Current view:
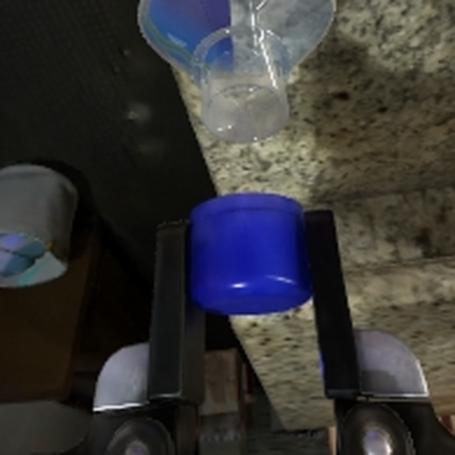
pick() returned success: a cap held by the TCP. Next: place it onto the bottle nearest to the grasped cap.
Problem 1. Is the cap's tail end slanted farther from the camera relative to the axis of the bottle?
yes
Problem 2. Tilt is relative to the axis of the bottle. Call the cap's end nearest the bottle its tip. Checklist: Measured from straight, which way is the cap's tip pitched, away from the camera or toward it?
The tip is pitched 12° toward the camera.
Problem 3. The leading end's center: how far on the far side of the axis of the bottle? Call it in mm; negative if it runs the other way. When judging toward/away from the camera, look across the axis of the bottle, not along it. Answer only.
14.0
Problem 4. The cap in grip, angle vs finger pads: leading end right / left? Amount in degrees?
0°
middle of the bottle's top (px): (245, 114)
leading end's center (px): (246, 215)
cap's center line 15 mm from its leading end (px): (250, 274)
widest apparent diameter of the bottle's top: 88 px
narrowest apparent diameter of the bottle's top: 63 px
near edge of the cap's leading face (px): (244, 192)
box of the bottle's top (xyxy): [201, 80, 288, 143]
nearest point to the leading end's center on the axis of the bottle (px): (251, 183)
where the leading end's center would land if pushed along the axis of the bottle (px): (242, 147)
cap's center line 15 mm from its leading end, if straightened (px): (250, 269)
